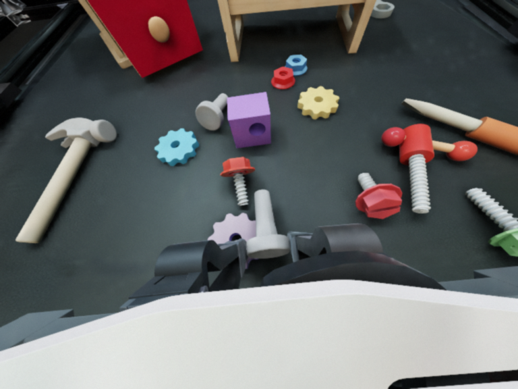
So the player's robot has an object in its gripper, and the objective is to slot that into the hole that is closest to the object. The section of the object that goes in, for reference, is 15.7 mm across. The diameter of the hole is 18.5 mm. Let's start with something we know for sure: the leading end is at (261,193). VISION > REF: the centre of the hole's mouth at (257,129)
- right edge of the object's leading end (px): (269,192)
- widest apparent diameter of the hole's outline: 17 px
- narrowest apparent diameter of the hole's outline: 13 px
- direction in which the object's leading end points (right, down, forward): [-0.09, -0.85, 0.52]
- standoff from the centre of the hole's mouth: 76.1 mm
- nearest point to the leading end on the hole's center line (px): (265,191)
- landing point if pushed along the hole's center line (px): (254,132)
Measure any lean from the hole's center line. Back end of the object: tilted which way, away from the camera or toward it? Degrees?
Toward the camera, 7°
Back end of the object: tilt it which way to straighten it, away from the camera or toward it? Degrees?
Away from the camera, 7°
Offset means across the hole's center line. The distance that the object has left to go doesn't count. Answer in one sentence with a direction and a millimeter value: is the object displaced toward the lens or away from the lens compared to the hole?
It is displaced 4.1 mm away from the lens.
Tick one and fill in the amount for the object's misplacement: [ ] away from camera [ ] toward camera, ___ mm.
Away from camera, 4.1 mm
